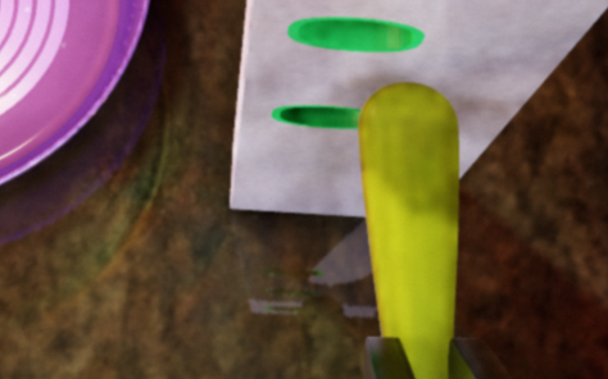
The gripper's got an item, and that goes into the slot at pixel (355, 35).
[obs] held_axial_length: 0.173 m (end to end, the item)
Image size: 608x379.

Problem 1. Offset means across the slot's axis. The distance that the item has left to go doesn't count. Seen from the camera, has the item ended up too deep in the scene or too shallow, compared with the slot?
Too deep

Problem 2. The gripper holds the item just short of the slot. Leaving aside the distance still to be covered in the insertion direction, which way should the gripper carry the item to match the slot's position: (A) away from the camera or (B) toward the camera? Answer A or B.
B

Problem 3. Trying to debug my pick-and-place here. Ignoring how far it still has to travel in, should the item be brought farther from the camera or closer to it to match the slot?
Closer

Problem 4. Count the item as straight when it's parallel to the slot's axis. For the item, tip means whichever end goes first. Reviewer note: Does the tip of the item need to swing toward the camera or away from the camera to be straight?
The tip needs to swing 7° away from the camera.

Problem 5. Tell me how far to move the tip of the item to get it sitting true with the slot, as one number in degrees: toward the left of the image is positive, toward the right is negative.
-2°

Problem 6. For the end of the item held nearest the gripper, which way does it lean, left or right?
right

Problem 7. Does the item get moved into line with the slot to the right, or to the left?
left

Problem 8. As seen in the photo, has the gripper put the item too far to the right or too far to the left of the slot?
It has put it too far to the right.

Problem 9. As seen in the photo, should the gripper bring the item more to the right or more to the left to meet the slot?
It should bring it more to the left.
